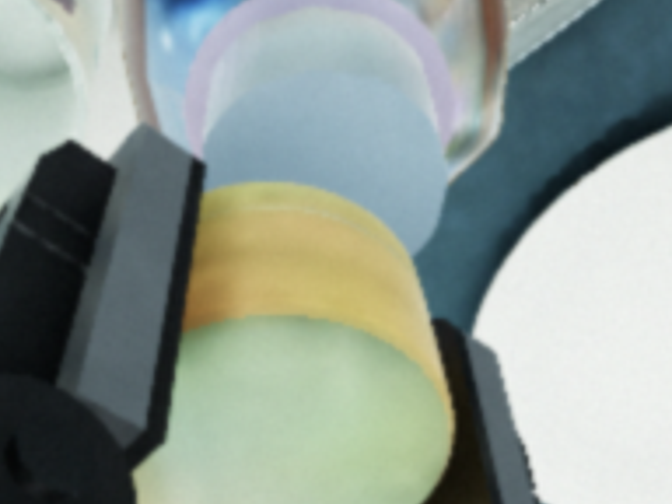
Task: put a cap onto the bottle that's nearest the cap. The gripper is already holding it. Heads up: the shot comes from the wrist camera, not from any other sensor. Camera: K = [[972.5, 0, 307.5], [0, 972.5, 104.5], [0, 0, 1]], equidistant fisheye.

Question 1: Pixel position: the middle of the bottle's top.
(323, 186)
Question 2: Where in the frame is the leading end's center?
(265, 317)
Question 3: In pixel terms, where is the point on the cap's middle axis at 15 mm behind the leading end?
(270, 415)
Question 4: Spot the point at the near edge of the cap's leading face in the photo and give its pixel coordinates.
(263, 179)
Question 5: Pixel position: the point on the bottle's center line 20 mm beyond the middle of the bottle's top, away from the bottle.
(328, 295)
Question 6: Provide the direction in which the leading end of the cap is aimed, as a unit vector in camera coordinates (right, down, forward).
[-0.07, -0.41, 0.91]
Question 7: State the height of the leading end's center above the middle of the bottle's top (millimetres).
10
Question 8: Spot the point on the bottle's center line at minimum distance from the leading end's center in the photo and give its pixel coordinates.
(325, 237)
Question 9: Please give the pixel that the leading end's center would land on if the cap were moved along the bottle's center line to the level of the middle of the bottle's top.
(267, 262)
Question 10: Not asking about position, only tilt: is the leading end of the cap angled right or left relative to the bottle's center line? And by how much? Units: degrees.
3° left
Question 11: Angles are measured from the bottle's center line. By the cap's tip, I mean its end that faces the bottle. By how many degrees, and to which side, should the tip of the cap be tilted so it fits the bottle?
3° to the right
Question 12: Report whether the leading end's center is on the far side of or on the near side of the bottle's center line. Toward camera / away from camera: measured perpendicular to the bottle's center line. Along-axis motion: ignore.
Far side
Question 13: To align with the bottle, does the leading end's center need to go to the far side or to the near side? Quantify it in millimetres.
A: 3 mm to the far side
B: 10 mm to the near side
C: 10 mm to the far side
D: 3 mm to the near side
B
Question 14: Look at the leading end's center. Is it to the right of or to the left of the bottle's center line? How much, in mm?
6 mm left
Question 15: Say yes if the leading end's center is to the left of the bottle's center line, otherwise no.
Yes
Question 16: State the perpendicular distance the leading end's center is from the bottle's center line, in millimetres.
11
